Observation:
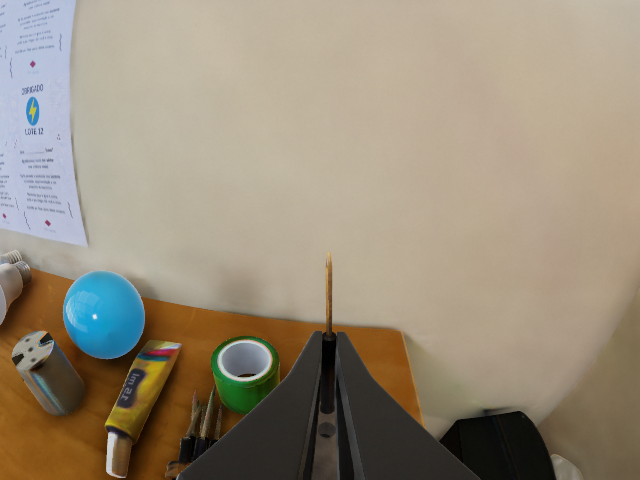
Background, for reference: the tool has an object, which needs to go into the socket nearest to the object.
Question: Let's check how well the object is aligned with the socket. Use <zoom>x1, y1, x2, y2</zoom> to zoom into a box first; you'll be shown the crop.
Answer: <zoom>270, 370, 370, 470</zoom>
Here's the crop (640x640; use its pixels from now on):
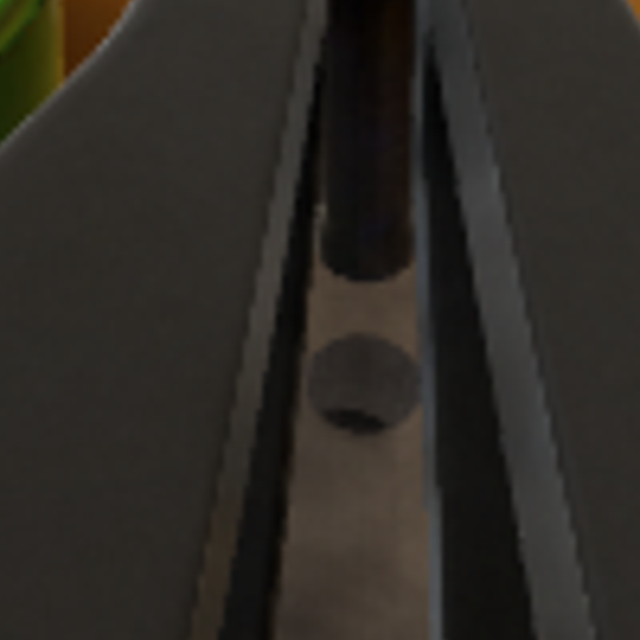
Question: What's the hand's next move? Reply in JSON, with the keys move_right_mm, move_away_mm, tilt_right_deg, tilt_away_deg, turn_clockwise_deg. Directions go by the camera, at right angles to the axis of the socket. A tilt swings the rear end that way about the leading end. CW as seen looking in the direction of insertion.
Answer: {"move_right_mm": 1.9, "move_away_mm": -5.4, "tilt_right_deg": 6, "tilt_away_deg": -4, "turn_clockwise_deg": 0}
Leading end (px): x=366, y=248
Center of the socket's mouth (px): x=363, y=383
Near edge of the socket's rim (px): x=352, y=433
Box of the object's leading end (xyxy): [315, 210, 417, 288]
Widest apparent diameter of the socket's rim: 118 px
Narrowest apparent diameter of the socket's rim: 97 px
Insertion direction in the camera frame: [-0.08, 0.89, 0.45]
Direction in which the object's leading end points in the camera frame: [0.00, 0.93, 0.37]
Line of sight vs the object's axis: 35°
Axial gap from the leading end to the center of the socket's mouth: 11.5 mm
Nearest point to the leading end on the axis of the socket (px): x=380, y=314
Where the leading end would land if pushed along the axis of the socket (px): x=351, y=321
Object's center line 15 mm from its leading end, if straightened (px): x=389, y=137
